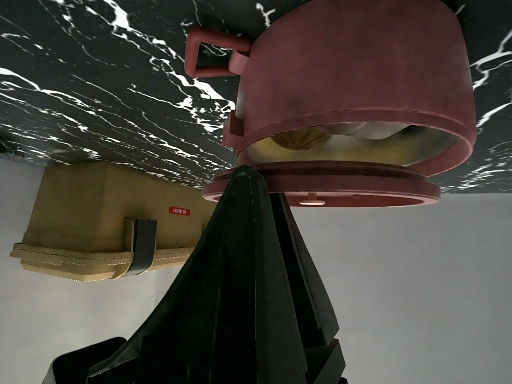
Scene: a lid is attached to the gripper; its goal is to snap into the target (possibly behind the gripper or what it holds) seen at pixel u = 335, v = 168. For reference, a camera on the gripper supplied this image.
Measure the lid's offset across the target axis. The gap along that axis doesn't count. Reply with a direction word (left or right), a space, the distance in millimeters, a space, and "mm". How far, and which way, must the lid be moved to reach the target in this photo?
right 18.4 mm

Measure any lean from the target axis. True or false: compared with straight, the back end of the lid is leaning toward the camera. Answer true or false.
false
